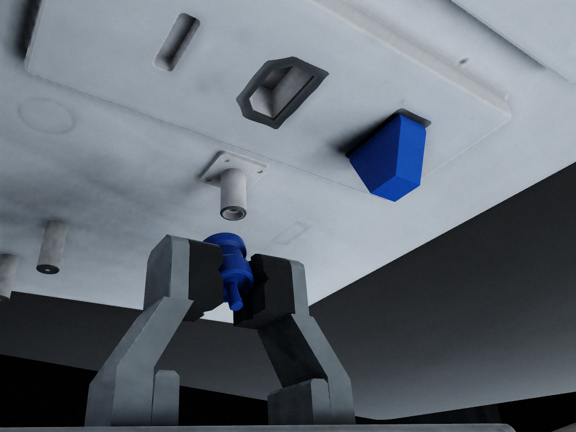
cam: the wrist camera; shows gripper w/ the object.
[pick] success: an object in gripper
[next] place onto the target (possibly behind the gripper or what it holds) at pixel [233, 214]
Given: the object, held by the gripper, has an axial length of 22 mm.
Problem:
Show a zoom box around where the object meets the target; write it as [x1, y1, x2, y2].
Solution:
[140, 160, 320, 340]
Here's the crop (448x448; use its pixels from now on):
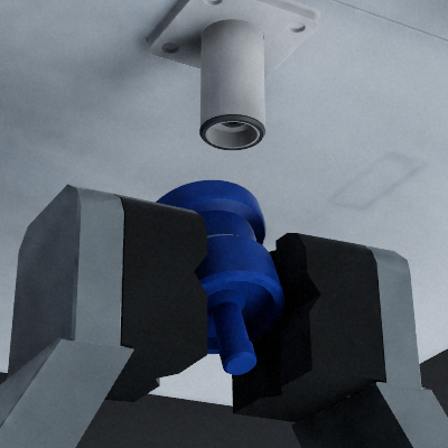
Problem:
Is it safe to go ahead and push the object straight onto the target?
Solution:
Not yet. Tilt the object's back end 11.5° to the left and 19.1° further from the camera, pivoting on its leading end. Move the object 3.8 mm to the right and 3.0 mm further from the camera. Then push it straight on.
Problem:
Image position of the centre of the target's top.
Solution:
(232, 135)
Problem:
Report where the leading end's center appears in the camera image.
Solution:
(201, 223)
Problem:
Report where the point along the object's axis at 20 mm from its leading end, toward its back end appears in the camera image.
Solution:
(236, 350)
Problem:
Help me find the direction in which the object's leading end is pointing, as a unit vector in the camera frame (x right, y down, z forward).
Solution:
[-0.29, -0.64, 0.72]
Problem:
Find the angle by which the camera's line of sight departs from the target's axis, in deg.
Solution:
59.3°
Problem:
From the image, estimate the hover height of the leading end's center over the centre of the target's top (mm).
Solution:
14.0 mm
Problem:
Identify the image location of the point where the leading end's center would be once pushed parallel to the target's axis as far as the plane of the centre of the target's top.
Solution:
(202, 122)
